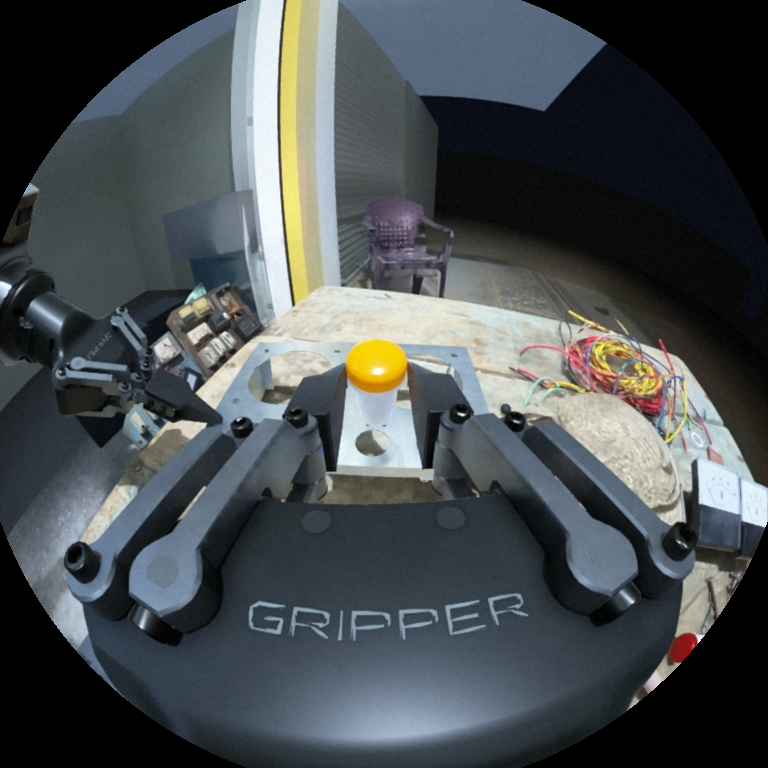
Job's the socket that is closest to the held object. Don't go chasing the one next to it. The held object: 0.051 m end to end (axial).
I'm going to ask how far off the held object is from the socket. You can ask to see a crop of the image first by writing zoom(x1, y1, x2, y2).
zoom(260, 310, 440, 490)
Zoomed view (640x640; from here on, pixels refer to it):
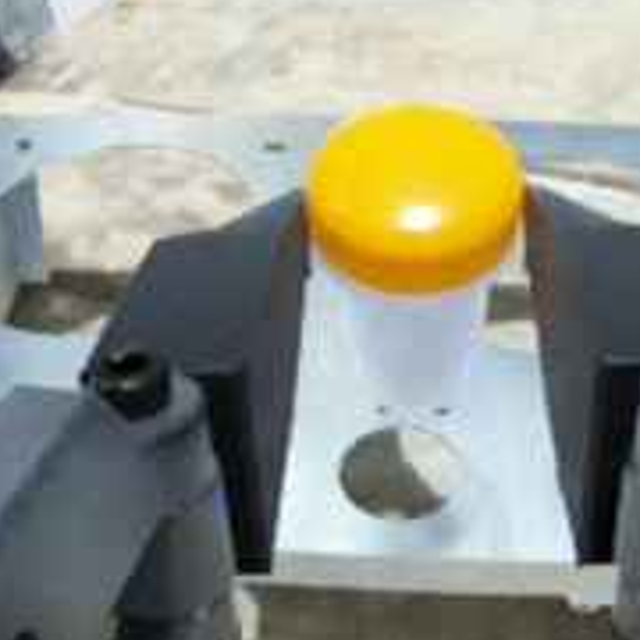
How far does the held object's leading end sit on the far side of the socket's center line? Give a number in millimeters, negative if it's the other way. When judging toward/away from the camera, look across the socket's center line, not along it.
+0.4
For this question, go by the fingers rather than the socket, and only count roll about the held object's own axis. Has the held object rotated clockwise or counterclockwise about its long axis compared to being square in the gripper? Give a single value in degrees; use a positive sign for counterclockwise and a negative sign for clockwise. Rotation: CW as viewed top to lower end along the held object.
-3
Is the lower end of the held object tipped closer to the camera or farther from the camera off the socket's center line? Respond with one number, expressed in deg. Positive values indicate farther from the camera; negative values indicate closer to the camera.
+9
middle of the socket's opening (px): (399, 471)
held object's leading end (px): (413, 390)
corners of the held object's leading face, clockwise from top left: (372, 360), (456, 362), (456, 421), (368, 419)
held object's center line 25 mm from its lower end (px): (413, 291)
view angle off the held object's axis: 34°
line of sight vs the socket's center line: 38°
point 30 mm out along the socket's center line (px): (396, 348)
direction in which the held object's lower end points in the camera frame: [-0.02, 0.66, 0.76]
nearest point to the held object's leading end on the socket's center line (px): (397, 392)
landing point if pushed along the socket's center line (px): (413, 469)
